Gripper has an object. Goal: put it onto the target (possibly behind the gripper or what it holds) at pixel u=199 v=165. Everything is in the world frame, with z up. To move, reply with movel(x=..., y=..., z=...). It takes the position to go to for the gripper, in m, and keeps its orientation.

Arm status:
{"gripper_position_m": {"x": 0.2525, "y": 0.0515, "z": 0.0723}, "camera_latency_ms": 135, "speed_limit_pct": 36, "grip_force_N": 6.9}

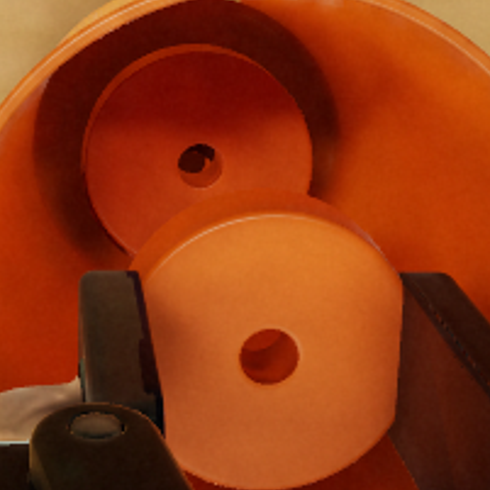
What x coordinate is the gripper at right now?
0.2525
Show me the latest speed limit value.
36%
